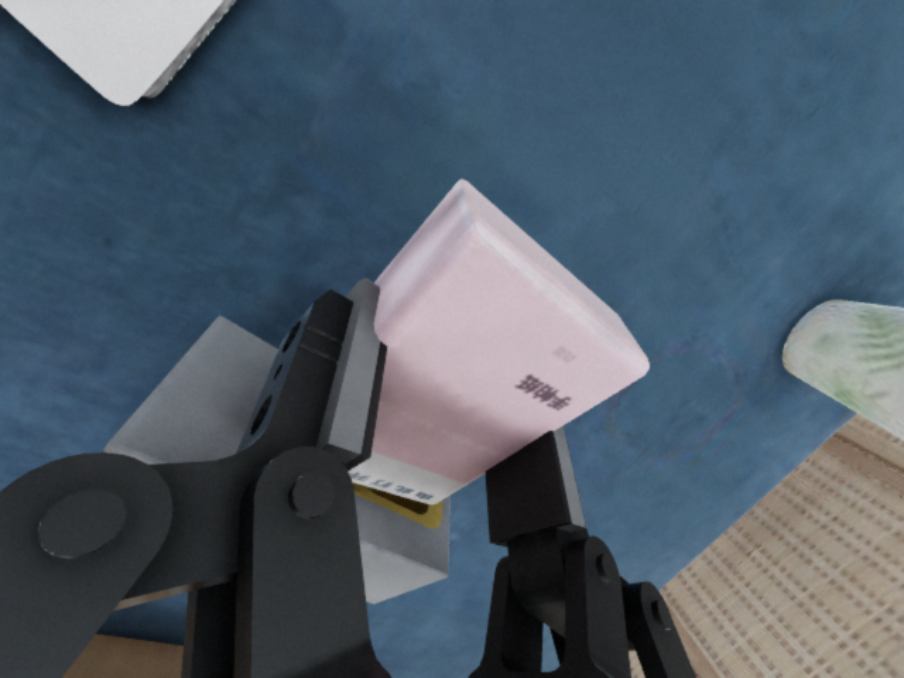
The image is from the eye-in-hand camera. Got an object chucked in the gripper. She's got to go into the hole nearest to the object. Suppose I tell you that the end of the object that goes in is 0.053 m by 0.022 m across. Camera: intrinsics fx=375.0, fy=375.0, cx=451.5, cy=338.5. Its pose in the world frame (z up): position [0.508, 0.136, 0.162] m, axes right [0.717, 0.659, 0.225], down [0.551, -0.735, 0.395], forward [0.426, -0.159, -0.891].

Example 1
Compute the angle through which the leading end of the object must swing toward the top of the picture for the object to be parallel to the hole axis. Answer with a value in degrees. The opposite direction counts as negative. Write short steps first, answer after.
Leading end at [361, 452]
50 mm back along its center line: [481, 349]
If it were straight, that would be at [491, 363]
The difference has a component of 16.5 px toward the top of the picture
At about 4.44 px/mm, that's 16.5 / 4.44 = 3.7 mm
Its back end leans asin(3.7 / 50) = 4° that way, so its leading end points toward the bottom of the picture
Answer: 4
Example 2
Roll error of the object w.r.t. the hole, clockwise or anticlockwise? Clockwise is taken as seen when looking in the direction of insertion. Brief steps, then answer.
Across its leading end, its midline runs from [275, 423] to [430, 476]
Matched to the hole, that would run from [278, 414] to [430, 484]
So it's rolled about 7° anticlockwise
Answer: Anticlockwise
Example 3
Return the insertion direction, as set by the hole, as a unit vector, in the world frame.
[0.00, -0.93, -0.36]
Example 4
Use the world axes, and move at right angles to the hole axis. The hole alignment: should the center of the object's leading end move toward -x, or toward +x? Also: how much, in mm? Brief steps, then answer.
Move toward the bottom of the picture ≈ -0.3 mm, along [0.81, -0.21, 0.55]
Move further from the camera ≈ 7.6 mm, along [0.59, 0.29, -0.76]
x: -0.3 × 0.81 + 7.6 × 0.59 = 4.2 mm
Answer: +x, 4.2 mm
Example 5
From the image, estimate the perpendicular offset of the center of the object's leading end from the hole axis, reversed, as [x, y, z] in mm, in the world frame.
[4.2, 2.3, -5.9]
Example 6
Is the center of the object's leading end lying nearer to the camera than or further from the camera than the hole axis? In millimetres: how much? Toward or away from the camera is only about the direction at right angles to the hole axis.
Nearer, 7.6 mm
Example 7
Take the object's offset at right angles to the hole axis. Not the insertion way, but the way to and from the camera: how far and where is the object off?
7.6 mm too close to the camera
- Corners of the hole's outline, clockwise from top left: [299, 377], [432, 453], [427, 518], [268, 443]
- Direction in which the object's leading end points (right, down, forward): [-0.65, 0.61, 0.46]
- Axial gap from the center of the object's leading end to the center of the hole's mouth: 6.5 mm
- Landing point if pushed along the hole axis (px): [348, 461]
